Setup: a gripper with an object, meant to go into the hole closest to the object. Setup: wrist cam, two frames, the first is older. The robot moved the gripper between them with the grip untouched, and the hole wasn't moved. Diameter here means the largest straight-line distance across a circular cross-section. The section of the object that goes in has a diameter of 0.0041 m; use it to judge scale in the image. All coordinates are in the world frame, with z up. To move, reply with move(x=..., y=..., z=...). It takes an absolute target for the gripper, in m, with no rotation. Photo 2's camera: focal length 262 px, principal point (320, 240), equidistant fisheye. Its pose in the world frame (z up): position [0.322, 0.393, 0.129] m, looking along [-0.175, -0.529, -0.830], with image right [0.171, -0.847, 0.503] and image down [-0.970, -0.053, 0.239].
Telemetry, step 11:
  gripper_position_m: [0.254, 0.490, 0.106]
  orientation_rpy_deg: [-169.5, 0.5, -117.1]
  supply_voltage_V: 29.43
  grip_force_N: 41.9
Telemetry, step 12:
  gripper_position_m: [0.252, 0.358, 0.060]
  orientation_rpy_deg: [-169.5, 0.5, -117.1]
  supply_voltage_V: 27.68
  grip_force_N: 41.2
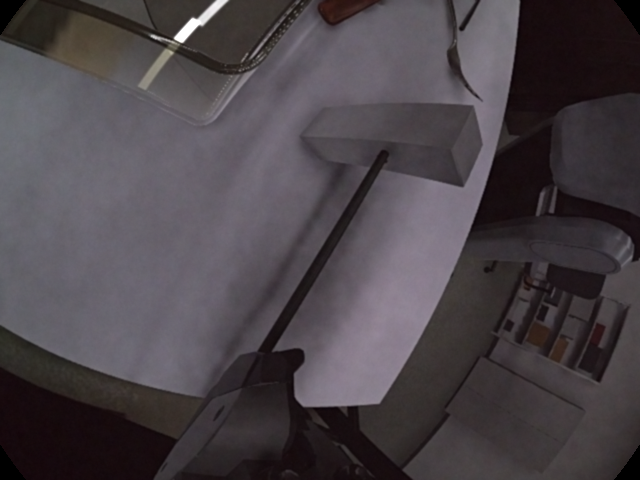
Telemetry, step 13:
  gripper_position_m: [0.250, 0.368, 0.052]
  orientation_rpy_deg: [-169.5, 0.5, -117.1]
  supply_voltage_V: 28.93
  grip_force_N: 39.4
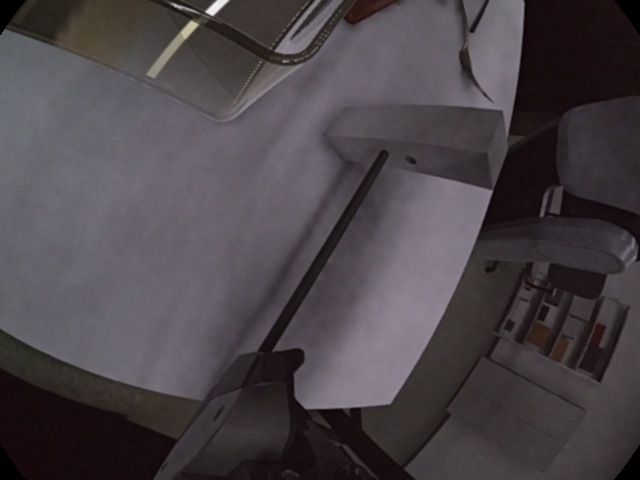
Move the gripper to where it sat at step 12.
move(x=0.252, y=0.358, z=0.060)
